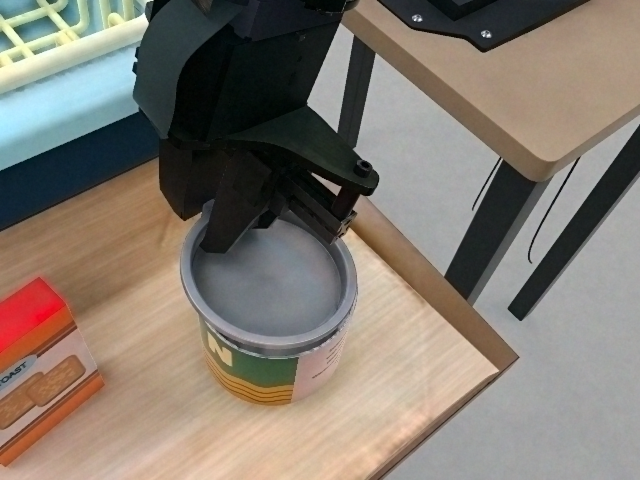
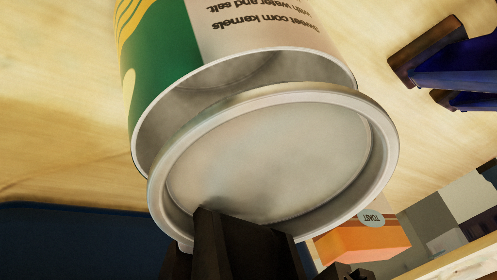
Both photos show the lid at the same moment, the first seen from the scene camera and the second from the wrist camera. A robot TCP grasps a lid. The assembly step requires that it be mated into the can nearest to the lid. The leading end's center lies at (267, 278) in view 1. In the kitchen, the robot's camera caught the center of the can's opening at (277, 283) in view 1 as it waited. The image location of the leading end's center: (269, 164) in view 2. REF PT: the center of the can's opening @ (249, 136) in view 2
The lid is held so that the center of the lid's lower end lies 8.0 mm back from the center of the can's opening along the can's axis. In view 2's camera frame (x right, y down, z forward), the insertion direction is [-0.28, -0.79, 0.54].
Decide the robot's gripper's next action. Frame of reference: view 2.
Tilt the lid's back end 3° right and 9° farther from the camera, pivoting on its leading end. Shift the lid 3 mm left and 4 mm closer to the camera. Then slide it straight in.
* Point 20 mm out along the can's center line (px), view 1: (279, 255)
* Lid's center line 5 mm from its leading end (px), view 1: (269, 271)
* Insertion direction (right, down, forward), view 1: [-0.10, 0.57, 0.82]
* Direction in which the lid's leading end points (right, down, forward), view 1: [-0.26, 0.60, 0.76]
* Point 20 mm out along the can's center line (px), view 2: (272, 199)
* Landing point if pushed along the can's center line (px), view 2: (261, 141)
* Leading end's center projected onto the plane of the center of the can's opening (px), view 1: (266, 289)
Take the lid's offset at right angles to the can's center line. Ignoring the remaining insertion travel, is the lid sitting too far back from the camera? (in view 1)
No.
